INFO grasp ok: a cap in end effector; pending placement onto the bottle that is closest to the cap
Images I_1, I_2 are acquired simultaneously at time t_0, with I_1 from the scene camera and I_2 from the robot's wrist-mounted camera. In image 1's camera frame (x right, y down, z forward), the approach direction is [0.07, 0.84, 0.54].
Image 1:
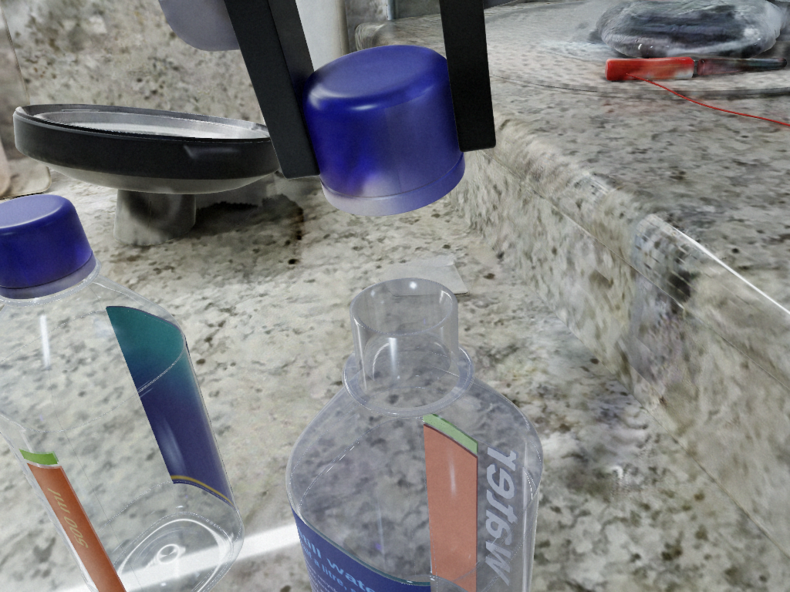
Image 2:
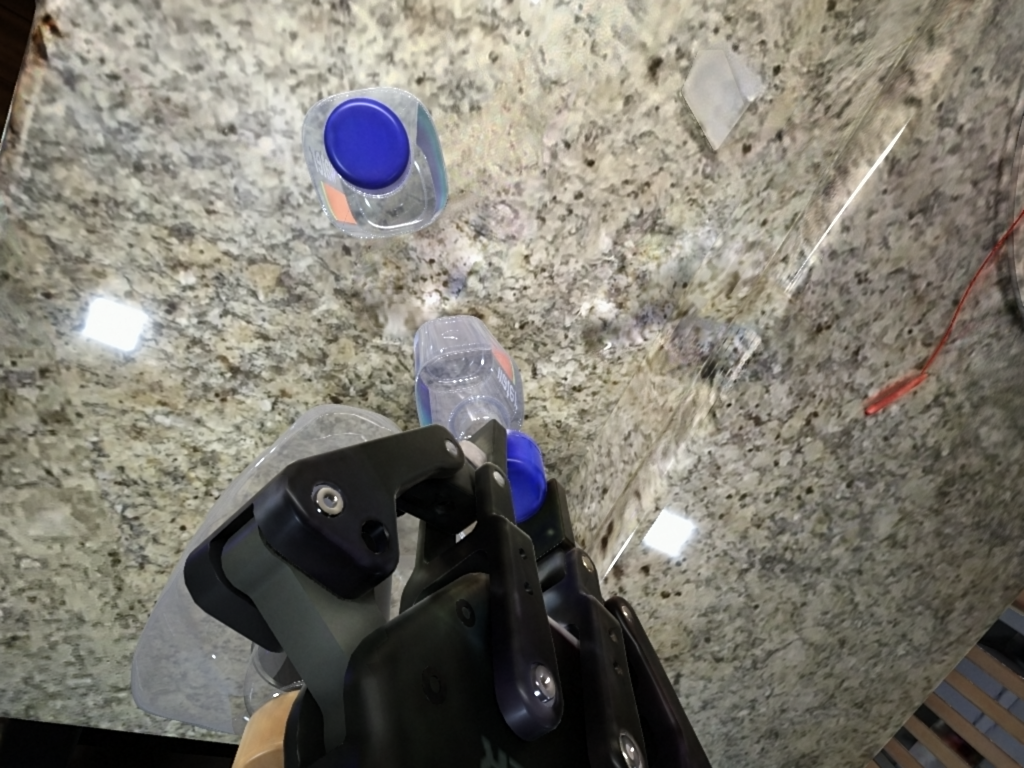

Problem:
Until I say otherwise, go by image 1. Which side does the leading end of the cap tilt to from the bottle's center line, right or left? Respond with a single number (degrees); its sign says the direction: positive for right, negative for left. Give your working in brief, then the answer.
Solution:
Leading end at (393,175)
20 mm back along its center line: (375,86)
If it were straight, that would be at (386,80)
The difference has a component of 11.6 px left
At about 5.12 px/mm, that's 11.6 / 5.12 = 2.3 mm
Its rear end leans asin(2.3 / 20) = 7° that way, so its leading end points right
Answer: 7

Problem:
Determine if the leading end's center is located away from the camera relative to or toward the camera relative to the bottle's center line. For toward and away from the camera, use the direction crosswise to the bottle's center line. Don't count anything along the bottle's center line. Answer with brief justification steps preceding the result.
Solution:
Image 1: leading end at (393,175), bottle at (403,305)
Image 2: leading end at (505,462), bottle at (485,441)
Let g be the gap along the axis, d the offset away from image 1's camera, and s the offset to the right in image 1
s ≈ 0.0 mm
In image 1 it looks 27.9 mm out along the axis: 0.83 g + 0.56 d = 27.9
In image 2 it looks 5.1 mm across the axis (right is positive): 0.87 d + 0.49 s = 5.1
Solving: g = 29.7 mm, d = 5.9 mm
Answer: away

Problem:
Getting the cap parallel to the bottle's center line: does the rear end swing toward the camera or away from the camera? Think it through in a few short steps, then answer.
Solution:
If it were straight, the cap would be seen about 68° from end-on
It's seen about 61° from end-on
Its rear end leans 68 - 61 = 7° toward the camera, so its leading end points away from the camera
Answer: away
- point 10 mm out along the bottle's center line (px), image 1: (400,268)
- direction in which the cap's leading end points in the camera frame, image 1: [0.18, 0.74, 0.64]
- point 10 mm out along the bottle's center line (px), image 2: (488,450)
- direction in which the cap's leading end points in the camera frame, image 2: [-0.04, -0.34, 0.94]
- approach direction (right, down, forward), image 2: [-0.21, -0.32, 0.92]
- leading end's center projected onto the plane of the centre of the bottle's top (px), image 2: (493,432)
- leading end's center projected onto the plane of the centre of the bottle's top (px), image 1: (402,292)
